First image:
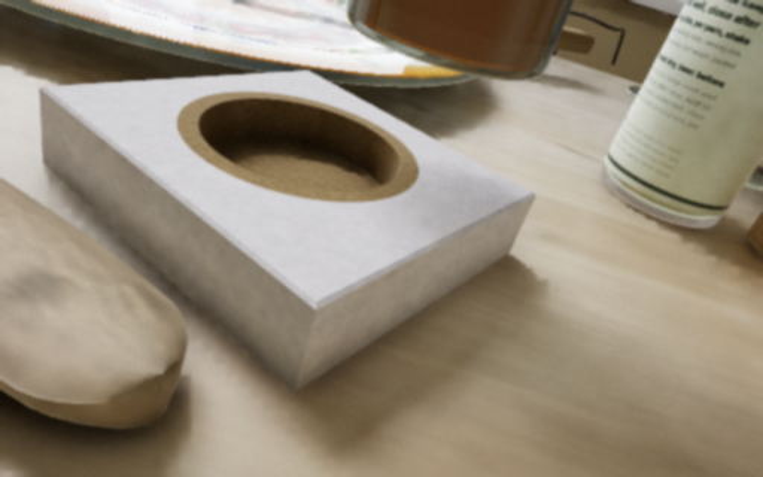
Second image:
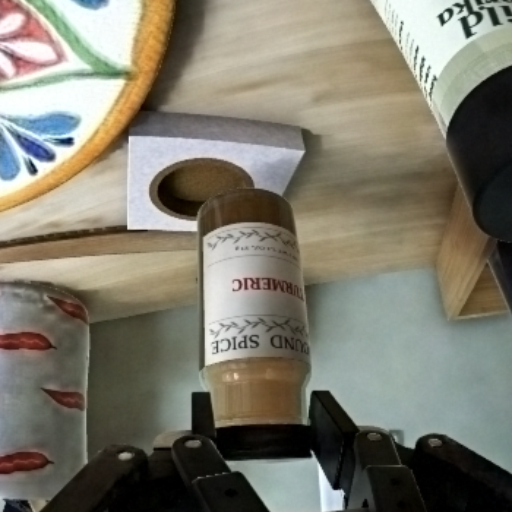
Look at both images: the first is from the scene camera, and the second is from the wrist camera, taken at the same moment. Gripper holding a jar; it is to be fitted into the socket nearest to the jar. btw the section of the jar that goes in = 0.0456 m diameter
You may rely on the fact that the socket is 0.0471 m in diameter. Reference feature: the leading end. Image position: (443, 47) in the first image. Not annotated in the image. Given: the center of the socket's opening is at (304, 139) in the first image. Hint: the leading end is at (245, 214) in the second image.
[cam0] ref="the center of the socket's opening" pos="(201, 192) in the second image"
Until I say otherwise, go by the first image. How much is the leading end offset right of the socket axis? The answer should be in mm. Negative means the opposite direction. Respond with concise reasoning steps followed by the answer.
Leading end at (443, 47), socket at (304, 139)
Gap along the axis ≈ 27.3 mm
Pushed straight in, it lands at (408, 157)
Its miss has a component of 105.6 px right
Scale that way ≈ 4.17 px/mm
Offset = 105.6 / 4.17 = 25.3 mm
Final answer: 25.3

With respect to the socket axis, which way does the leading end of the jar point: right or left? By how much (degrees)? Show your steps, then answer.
Leading end at (443, 47)
10 mm back along its center line: (457, 1)
If it were straight, that would be at (458, 1)
The difference has a component of 1.0 px left
At about 4.65 px/mm, that's 1.0 / 4.65 = 0.2 mm
Its rear end leans asin(0.2 / 10) = 1° that way, so its leading end points right
Final answer: right, 1°

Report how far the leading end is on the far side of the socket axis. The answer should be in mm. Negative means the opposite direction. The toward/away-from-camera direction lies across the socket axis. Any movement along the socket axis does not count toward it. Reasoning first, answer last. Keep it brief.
The first image: leading end at (443, 47), socket at (304, 139)
The second image: leading end at (245, 214), socket at (201, 192)
Let g be the gap along the axis, d the offset away from the first image's camera, and s the offset to the right in the first image
s ≈ 25.3 mm
In the first image it looks 26.8 mm out along the axis: 0.92 g + 0.39 d - 0.04 s = 26.8
In the second image it looks 11.2 mm out along the axis: 0.79 g - 0.55 d - 0.26 s = 11.2
Solving: g = 27.3 mm, d = 6.9 mm
Final answer: 6.9
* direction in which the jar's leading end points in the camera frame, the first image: [-0.24, 0.83, 0.50]
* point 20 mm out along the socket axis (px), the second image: (203, 222)
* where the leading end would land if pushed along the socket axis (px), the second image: (240, 170)

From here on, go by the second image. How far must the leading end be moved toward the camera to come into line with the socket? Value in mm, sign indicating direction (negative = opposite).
-15.9
